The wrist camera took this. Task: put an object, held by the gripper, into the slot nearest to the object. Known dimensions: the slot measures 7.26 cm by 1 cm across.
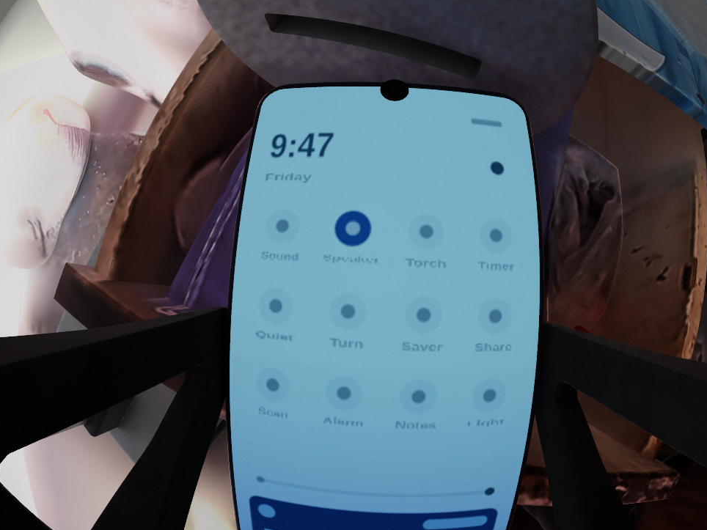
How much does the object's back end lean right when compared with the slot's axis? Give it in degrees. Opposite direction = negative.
+17

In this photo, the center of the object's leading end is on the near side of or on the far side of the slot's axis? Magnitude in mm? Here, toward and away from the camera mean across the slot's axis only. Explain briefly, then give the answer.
Leading end at x=394, y=89, slot at x=365, y=37
Gap along the axis ≈ 18.9 mm
Pushed straight in, it lands at x=415, y=44
Its miss has a component of 15.2 px to the near side
Scale that way ≈ 2.12 px/mm
Offset = 15.2 / 2.12 = 7.2 mm
=> 7.2 mm to the near side

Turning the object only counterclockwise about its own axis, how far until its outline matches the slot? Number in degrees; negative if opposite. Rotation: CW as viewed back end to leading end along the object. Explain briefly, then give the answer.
Across its leading end, its midline runs from x=277, y=91 to x=509, y=100
Matched to the slot, that would run from x=277, y=91 to x=509, y=101
So it's rolled about 0°
=> 0

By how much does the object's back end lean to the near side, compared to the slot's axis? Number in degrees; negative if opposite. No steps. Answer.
+7

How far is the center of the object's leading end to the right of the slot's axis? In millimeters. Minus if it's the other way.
+14.3

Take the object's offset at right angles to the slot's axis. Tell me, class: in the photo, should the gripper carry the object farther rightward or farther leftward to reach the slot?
It should carry it farther leftward.
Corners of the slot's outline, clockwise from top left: x=263, y=12, x=484, y=61, x=476, y=81, x=271, y=31
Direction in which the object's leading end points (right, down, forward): [0.05, -0.99, 0.16]
